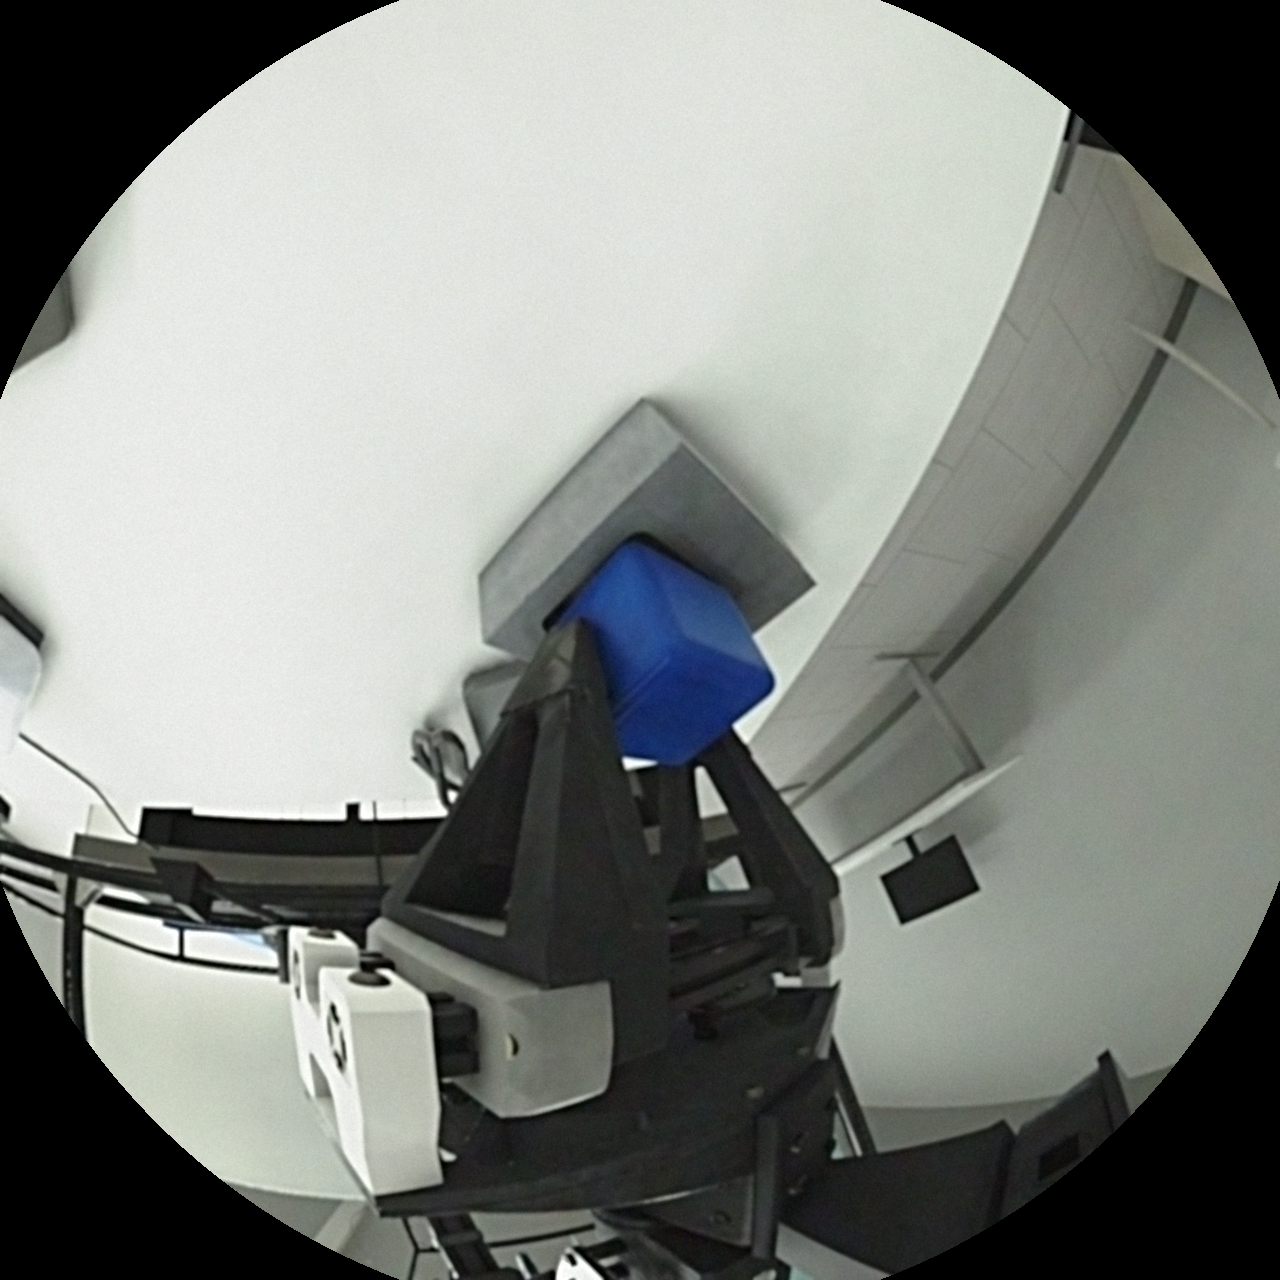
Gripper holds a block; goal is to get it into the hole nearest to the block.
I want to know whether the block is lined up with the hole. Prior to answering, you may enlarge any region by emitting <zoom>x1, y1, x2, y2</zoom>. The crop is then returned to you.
<zoom>490, 470, 830, 810</zoom>
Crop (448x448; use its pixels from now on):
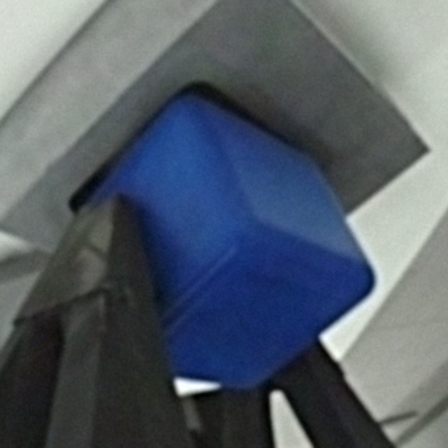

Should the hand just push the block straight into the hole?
No. Twist the block 6° clockwise, as seen from its back end. Then slide it straight in.

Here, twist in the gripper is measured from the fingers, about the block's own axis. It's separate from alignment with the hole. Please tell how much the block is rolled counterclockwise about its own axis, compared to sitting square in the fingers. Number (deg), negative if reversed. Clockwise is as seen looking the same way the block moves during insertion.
+6

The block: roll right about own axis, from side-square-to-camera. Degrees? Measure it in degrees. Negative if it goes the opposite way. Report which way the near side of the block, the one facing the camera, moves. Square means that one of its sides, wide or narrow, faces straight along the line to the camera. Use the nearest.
-35
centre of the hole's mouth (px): (192, 182)
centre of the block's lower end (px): (192, 184)
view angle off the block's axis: 47°
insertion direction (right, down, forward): [-0.28, -0.74, 0.61]
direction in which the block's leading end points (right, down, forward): [-0.27, -0.73, 0.63]

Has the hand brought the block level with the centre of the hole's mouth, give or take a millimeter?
yes
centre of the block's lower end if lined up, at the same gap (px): (193, 184)
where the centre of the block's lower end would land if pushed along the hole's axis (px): (191, 181)
